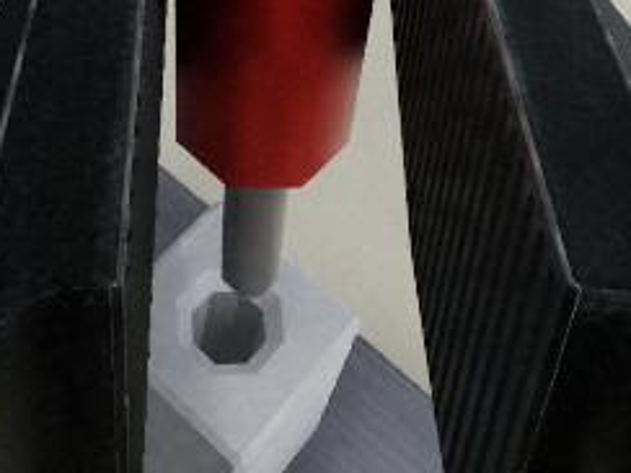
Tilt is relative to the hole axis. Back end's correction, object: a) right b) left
a
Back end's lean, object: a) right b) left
b
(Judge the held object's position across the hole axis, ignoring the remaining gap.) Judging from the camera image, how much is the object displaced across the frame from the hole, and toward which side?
1.1 mm toward the right
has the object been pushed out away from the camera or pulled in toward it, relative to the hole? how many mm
pulled in toward the camera, 4.3 mm
